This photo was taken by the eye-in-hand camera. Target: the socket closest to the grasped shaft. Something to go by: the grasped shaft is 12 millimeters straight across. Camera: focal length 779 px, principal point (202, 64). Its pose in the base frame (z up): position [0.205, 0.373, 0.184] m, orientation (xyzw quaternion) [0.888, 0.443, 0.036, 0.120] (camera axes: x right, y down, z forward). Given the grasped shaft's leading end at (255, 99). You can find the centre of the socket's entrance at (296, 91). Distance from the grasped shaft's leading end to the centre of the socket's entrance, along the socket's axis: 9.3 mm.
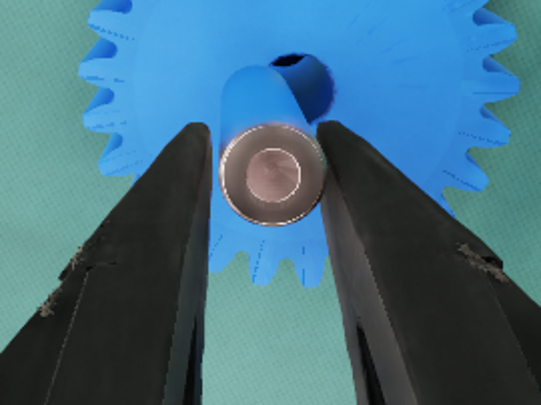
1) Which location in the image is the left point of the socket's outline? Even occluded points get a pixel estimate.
(260, 97)
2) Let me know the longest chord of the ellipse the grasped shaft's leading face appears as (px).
70
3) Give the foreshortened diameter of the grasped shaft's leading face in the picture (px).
68
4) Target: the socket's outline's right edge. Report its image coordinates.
(333, 85)
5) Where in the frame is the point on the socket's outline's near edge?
(290, 55)
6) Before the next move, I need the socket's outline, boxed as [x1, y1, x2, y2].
[259, 55, 333, 126]
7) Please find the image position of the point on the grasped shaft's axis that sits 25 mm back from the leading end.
(262, 128)
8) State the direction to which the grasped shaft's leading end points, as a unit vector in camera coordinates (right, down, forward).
[0.03, -0.12, 0.99]
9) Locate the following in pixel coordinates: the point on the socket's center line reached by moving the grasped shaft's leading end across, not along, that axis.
(300, 106)
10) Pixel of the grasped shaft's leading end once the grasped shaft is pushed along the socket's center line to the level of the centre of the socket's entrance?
(254, 84)
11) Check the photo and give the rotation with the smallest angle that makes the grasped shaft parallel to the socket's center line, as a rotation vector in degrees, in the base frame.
[5, 5, 0]
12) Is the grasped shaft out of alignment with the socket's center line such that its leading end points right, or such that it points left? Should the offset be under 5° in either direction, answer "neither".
neither
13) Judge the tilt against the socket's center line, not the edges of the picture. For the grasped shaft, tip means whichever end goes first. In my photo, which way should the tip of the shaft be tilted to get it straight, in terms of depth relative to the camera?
Toward the camera
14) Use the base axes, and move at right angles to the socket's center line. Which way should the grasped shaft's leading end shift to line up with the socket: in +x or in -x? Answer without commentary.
+x
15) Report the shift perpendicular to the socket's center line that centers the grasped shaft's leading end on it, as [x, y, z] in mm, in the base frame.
[5.6, 5.4, 0.0]
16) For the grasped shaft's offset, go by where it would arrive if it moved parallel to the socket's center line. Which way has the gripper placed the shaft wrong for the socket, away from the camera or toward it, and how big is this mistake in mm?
Toward the camera, 2.6 mm.
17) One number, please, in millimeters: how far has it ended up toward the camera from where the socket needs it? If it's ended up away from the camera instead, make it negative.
+2.6 mm
